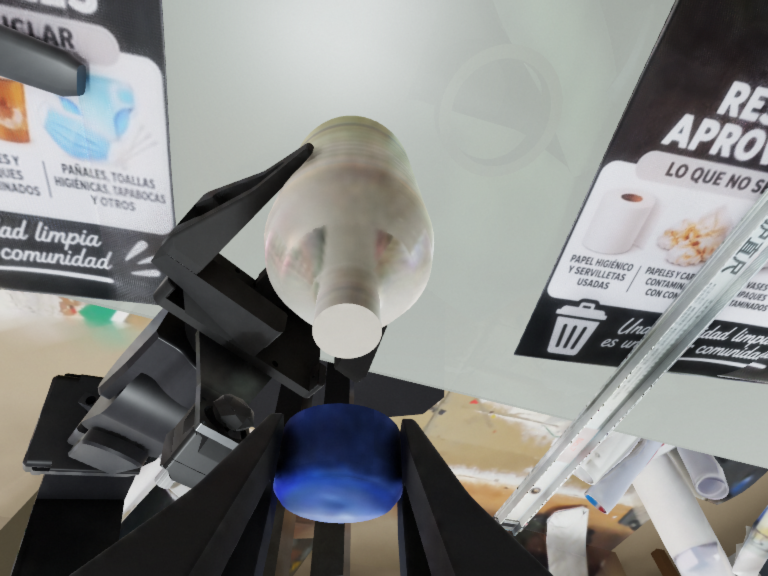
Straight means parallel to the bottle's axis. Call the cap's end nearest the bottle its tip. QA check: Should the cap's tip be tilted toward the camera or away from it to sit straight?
The tip should be tilted 9° away from the camera.
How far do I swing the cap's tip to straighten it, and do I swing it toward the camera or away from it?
9°, away from the camera
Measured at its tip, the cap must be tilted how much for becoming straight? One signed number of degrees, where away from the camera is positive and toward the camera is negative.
+9°
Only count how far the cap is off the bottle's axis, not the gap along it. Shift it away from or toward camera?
Away
